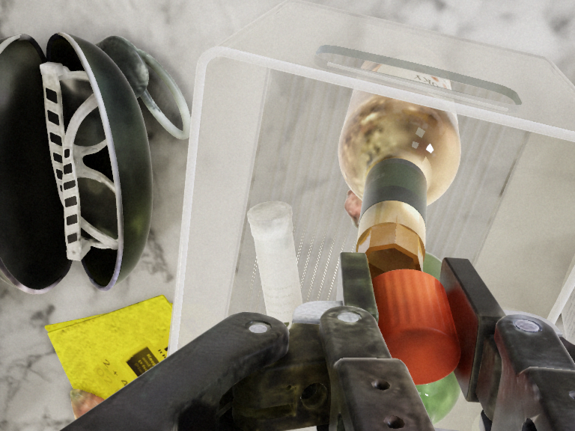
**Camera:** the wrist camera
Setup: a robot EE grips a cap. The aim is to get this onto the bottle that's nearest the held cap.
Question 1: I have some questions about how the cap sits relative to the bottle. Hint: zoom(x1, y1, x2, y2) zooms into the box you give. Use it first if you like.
zoom(300, 190, 510, 400)
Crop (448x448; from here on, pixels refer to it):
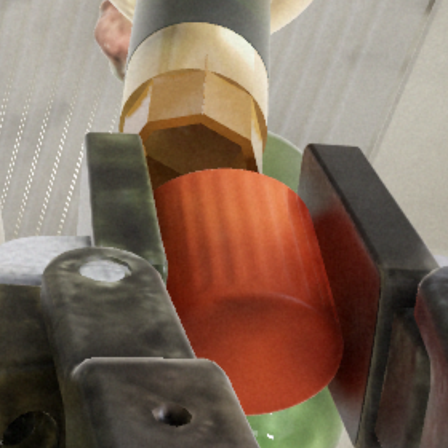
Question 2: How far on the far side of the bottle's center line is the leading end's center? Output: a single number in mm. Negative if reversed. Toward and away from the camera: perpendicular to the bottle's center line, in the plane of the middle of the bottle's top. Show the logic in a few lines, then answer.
Leading end at [219, 232], bottle at [189, 174]
Gap along the axis ≈ 9.3 mm
Pushed straight on, it lands at [221, 191]
Its miss has a component of 14.2 px away from the camera
Scale that way ≈ 6.32 px/mm
Offset = 14.2 / 6.32 = 2.2 mm
Answer: 2.2
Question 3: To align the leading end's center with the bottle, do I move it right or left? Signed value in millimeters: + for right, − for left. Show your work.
Leading end at [219, 232], bottle at [189, 174]
Gap along the axis ≈ 9.3 mm
Pushed straight on, it lands at [221, 191]
Its miss has a component of 33.3 px right
Scale that way ≈ 7.73 px/mm
Offset = 33.3 / 7.73 = 4.3 mm
Answer: -4.3
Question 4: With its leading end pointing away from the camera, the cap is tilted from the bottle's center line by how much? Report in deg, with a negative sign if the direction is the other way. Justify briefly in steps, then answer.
Leading end at [219, 232]
20 mm back along its center line: [241, 361]
If it were straight, that would be at [215, 337]
The difference has a component of 24.3 px away from the camera
At about 6.83 px/mm, that's 24.3 / 6.83 = 3.6 mm
Its rear end leans asin(3.6 / 20) = 10° that way, so its leading end points toward the camera
Answer: -10
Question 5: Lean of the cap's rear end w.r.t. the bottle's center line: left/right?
right
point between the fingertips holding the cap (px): [211, 208]
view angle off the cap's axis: 47°
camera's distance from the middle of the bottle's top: 17.3 cm
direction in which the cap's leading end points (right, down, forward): [0.02, -0.62, 0.78]
